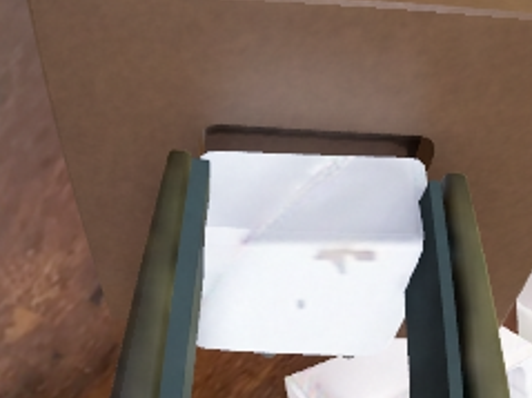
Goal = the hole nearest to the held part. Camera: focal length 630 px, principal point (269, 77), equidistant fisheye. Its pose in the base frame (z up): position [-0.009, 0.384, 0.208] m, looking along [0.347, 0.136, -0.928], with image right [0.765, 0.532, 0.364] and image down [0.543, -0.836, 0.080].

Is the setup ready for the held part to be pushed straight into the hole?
Yes. It's lined up and straight, so push it straight in.
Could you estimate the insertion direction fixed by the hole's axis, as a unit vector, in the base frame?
[0.00, 0.65, -0.76]
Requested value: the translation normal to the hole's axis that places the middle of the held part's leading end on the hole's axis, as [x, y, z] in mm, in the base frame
[0.2, 0.5, 0.4]
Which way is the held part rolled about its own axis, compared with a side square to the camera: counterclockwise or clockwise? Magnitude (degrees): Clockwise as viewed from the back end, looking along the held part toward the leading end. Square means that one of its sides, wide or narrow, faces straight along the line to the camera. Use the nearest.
Clockwise, 1°
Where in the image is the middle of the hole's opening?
(304, 208)
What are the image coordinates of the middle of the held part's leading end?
(301, 219)
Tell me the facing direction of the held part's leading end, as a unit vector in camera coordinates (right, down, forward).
[0.06, -0.61, 0.79]
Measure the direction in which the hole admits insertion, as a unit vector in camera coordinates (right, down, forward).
[0.07, -0.60, 0.80]
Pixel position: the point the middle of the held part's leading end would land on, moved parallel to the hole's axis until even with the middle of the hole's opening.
(302, 209)
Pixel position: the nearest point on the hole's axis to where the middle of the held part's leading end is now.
(304, 218)
